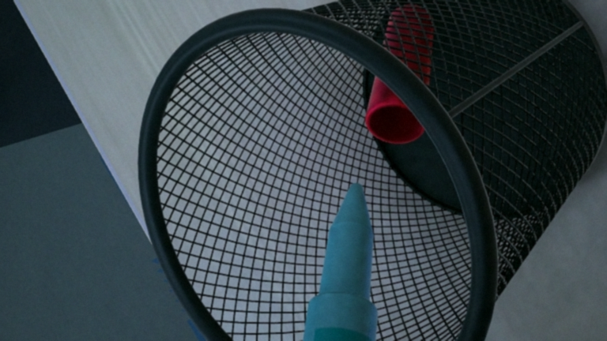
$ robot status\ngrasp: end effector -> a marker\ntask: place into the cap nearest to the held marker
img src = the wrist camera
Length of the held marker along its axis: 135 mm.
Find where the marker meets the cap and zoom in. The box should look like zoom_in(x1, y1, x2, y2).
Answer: zoom_in(230, 20, 510, 300)
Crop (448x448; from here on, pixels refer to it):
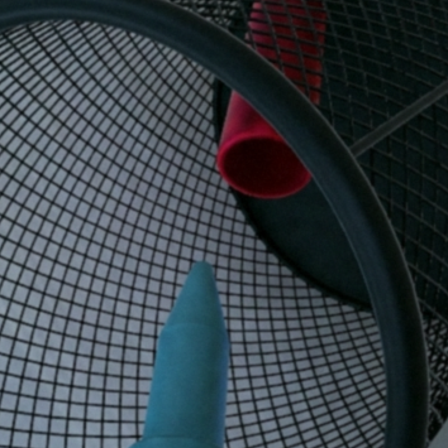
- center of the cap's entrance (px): (264, 167)
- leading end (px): (202, 265)
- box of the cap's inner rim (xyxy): [223, 138, 305, 194]
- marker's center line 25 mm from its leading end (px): (187, 399)
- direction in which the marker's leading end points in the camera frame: [0.13, -0.79, 0.60]
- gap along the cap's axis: 20.6 mm
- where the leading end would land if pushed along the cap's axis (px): (220, 172)
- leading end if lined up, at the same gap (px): (249, 261)
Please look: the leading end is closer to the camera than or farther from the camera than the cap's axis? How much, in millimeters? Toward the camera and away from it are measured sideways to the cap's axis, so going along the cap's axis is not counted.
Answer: farther, 3.1 mm
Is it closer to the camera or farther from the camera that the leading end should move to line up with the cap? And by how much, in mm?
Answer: closer, 3.1 mm
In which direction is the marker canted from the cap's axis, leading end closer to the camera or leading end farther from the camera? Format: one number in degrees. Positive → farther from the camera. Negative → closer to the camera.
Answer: -1
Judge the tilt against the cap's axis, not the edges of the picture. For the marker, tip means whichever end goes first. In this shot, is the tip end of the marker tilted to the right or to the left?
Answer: It's tilted to the left.
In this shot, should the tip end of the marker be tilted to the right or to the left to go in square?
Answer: It should be tilted to the right.
